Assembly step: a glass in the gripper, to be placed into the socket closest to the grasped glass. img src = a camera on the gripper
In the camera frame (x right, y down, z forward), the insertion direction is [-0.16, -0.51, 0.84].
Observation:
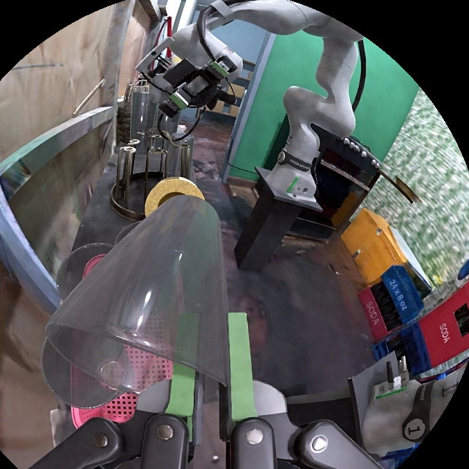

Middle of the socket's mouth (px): (175, 209)
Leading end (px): (187, 225)
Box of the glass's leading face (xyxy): [156, 194, 220, 252]
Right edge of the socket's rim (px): (193, 208)
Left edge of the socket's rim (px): (157, 211)
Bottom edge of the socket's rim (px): (176, 226)
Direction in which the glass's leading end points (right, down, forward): [0.10, -0.62, 0.78]
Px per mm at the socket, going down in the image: 0.6
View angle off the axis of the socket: 14°
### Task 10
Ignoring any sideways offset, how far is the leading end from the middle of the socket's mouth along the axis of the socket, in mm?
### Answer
Can't tell exactly when looking along the axis: probably 139 to 171 mm. A look from the side would help.
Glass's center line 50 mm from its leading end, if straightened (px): (193, 253)
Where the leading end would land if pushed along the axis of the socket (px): (180, 194)
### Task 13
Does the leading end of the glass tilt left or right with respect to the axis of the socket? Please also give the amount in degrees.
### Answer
Right, 15°
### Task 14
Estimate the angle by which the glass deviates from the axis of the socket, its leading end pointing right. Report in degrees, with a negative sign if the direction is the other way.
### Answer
15
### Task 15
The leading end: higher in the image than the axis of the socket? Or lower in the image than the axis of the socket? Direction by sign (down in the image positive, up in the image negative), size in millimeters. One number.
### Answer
-25
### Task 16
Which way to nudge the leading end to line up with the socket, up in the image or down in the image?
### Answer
Down
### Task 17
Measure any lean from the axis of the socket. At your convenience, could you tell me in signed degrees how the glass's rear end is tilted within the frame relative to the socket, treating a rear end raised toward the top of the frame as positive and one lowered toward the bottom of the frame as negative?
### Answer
-7°
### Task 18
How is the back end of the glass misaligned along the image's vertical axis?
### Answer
Tilted down
